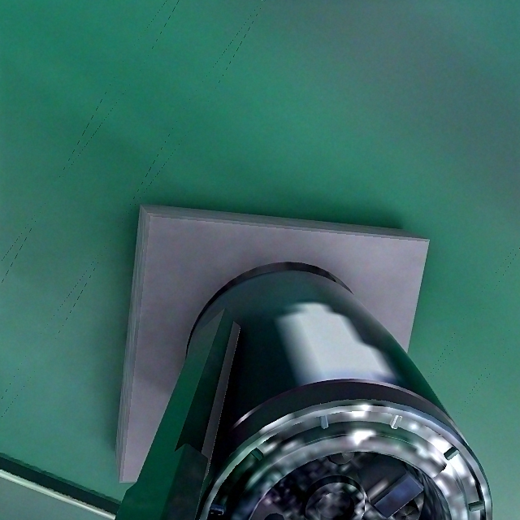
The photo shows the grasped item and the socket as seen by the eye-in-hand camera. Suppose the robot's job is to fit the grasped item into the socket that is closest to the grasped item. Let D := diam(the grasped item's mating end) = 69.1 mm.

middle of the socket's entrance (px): [280, 355]
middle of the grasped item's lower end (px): [284, 362]
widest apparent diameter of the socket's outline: 193 px
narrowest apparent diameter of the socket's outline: 168 px
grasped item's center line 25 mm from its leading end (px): [296, 396]
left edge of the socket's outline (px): [185, 366]
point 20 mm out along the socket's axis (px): [299, 377]
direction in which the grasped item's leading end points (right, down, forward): [-0.11, -0.26, 0.96]

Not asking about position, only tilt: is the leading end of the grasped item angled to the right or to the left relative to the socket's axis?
right

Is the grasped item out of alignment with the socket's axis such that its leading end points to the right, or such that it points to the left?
right

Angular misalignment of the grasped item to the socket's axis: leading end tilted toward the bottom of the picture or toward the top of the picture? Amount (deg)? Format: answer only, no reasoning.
1° up

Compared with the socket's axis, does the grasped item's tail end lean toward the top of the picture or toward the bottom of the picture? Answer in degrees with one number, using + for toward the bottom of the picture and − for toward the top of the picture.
1

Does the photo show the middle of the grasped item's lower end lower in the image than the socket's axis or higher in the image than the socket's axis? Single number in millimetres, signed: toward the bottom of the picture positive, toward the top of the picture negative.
0.2
